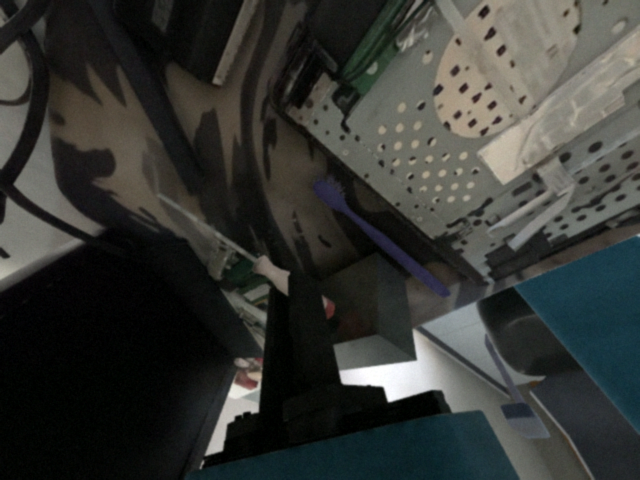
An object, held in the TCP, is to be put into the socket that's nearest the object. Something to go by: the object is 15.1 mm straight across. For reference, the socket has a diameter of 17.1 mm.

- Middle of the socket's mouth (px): [331, 324]
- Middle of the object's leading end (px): [329, 311]
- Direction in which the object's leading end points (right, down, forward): [0.73, 0.61, 0.33]
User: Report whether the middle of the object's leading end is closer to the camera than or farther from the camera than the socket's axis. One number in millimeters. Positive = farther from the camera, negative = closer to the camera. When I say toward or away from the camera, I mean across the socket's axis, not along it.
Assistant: -6
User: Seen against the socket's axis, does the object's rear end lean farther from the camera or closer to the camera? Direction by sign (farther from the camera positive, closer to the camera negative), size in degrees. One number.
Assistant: 1
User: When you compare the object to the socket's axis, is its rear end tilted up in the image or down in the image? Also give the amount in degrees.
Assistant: 1 degree up
